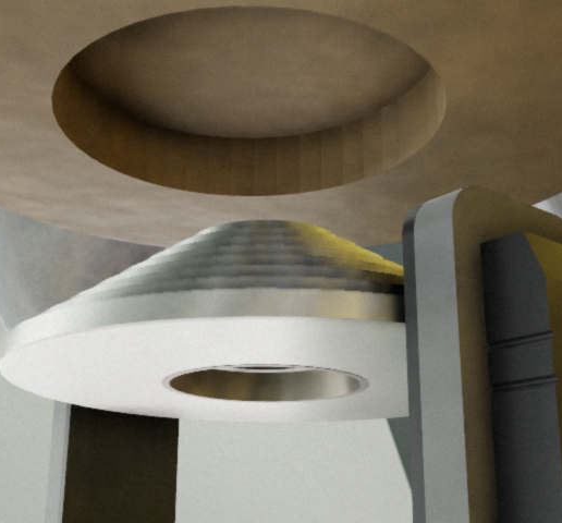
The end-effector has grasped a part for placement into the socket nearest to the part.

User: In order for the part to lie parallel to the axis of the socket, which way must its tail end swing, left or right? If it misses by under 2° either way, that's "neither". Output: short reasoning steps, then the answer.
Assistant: Leading end at (263, 246)
20 mm back along its center line: (264, 378)
If it were straight, that would be at (260, 378)
The difference has a component of 3.3 px right
At about 7.03 px/mm, that's 3.3 / 7.03 = 0.5 mm
Its tail end leans asin(0.5 / 20) = 1° that way, so its leading end points left
So: neither

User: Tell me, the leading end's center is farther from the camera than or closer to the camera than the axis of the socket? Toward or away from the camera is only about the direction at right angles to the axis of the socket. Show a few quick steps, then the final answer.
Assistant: Leading end at (263, 246), socket at (244, 120)
Gap along the axis ≈ 23.0 mm
Pushed straight in, it lands at (265, 110)
Its miss has a component of 10.0 px closer to the camera
Scale that way ≈ 2.99 px/mm
Offset = 10.0 / 2.99 = 3.3 mm
So: Closer

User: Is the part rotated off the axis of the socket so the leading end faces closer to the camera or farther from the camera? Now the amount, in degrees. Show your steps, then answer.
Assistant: If it were straight, the part would be seen about 70° from end-on
It's seen about 71° from end-on
Its tail end leans 71 - 70 = 1° farther from the camera, so its leading end points closer to the camera
So: 1° closer

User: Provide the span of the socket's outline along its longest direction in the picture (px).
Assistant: 393

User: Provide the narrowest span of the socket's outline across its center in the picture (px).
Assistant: 189

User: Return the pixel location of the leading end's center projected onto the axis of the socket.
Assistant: (241, 253)

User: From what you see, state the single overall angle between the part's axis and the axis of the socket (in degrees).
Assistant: 2
